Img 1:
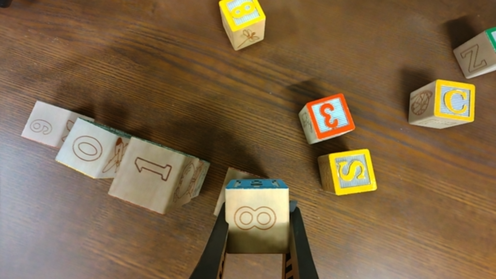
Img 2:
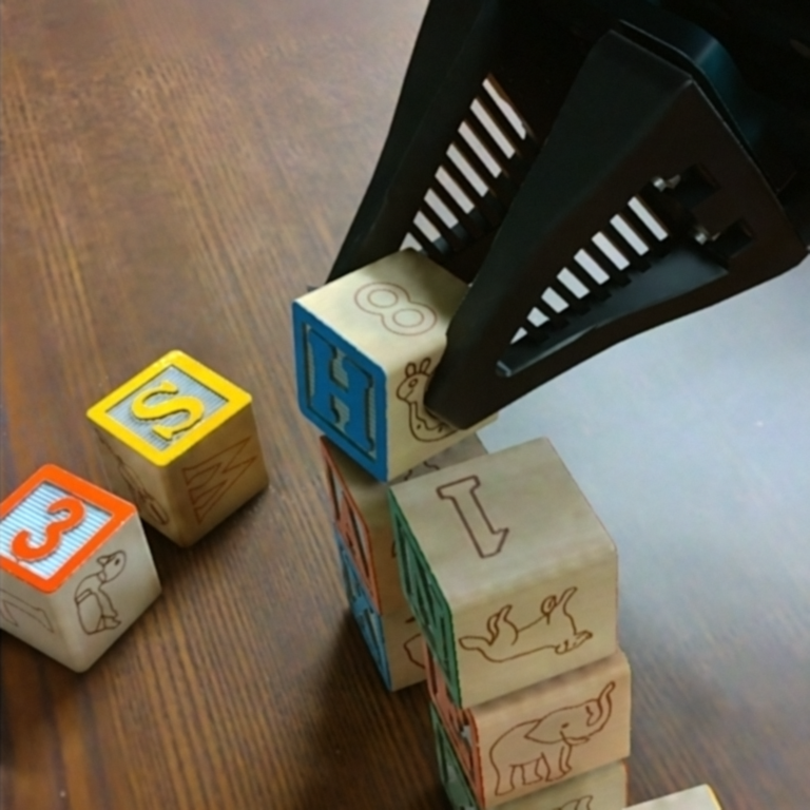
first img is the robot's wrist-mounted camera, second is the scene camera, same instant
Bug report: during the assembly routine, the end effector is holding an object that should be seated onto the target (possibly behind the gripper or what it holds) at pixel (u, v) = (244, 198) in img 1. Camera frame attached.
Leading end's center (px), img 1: (256, 205)
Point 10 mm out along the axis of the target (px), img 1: (243, 200)
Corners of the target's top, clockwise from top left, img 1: (228, 166), (274, 181), (259, 231), (212, 215)
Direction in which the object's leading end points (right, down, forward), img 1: [0.03, 0.04, 1.00]
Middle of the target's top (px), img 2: (408, 454)
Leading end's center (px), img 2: (397, 417)
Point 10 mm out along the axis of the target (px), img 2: (404, 420)
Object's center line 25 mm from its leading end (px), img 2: (397, 322)
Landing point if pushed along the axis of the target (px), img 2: (399, 427)
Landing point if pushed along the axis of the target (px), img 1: (256, 204)

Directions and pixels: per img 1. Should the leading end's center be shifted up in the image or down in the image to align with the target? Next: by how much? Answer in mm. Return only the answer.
Up, 3.5 mm

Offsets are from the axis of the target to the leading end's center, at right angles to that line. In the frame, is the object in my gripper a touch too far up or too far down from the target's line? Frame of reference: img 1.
down

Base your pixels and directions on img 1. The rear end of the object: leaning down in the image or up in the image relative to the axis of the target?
Down

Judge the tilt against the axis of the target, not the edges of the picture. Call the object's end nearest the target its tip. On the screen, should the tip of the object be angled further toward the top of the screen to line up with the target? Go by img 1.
No

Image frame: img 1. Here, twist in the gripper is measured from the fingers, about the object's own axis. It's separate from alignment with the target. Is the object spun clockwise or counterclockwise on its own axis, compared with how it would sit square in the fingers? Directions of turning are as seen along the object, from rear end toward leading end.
Counterclockwise

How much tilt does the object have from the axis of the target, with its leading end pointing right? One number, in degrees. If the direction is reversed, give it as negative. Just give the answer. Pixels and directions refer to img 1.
1

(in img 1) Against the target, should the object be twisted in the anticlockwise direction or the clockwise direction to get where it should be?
clockwise

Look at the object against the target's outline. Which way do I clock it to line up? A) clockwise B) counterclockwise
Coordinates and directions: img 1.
A

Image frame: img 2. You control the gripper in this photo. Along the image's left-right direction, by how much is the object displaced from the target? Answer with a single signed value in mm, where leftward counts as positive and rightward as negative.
+1.3 mm
